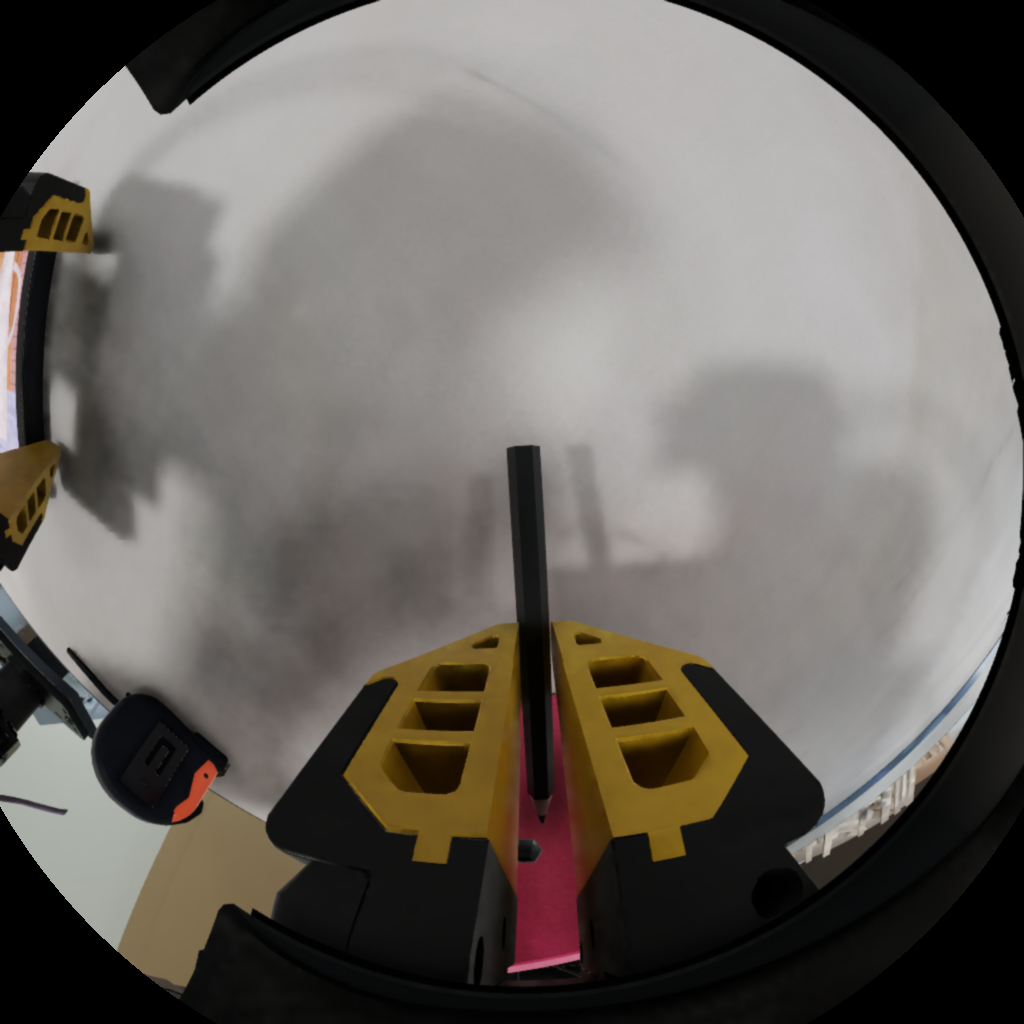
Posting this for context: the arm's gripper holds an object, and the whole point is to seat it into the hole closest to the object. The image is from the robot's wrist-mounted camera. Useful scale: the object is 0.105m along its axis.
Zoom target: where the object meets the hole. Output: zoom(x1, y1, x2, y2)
zoom(480, 760, 620, 900)
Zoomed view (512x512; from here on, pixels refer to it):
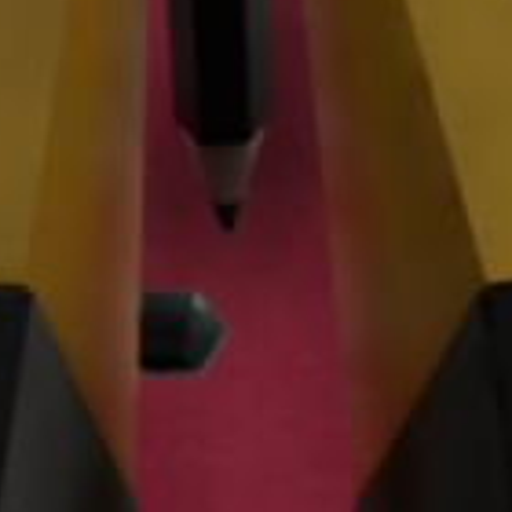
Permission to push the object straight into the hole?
Not yet. Tilt the object's rear end 8.4 deg to the right and 18.0 deg nearer to the camera, pivoting on its leading end. Move the object 2.9 mm to the left and 7.1 mm nearer to the camera. Then guide it straight in.
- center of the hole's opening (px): (170, 331)
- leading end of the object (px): (227, 227)
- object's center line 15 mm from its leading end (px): (222, 100)
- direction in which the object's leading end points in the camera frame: [0.06, 1.00, 0.05]
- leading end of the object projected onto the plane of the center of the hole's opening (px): (218, 265)
